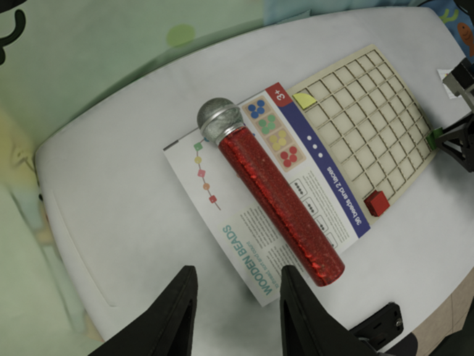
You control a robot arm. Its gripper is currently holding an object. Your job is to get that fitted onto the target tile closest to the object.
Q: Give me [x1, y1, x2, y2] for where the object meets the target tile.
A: [374, 90, 474, 190]
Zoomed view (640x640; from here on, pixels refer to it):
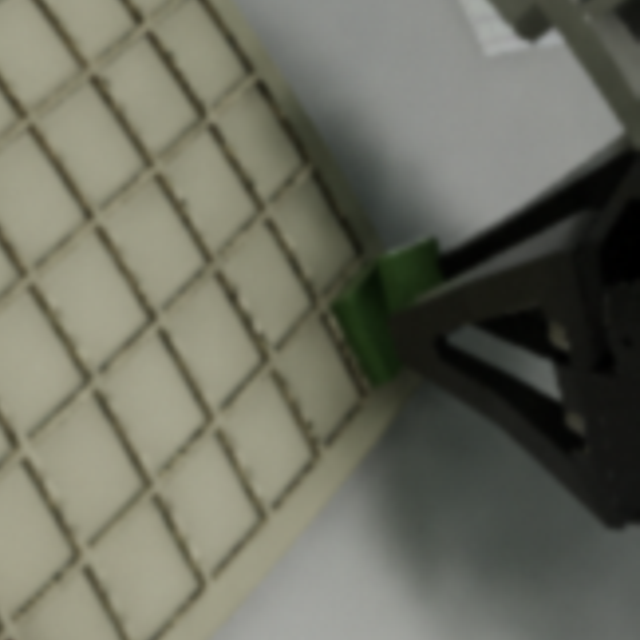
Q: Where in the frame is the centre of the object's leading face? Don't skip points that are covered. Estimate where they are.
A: (410, 295)
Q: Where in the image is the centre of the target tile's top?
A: (389, 316)
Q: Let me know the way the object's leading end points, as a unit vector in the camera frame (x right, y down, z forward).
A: [-0.06, -0.04, 1.00]
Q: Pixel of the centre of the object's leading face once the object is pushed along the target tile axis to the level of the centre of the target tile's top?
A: (386, 304)
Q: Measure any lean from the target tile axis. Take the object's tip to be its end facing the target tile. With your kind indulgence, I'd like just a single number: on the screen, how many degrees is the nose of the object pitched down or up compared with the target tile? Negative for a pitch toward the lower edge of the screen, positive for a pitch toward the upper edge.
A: +9°
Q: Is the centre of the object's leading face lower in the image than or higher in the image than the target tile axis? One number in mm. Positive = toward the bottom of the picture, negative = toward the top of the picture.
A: -3.2
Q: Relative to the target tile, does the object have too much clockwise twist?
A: Yes.
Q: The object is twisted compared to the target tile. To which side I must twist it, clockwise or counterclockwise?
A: Counterclockwise
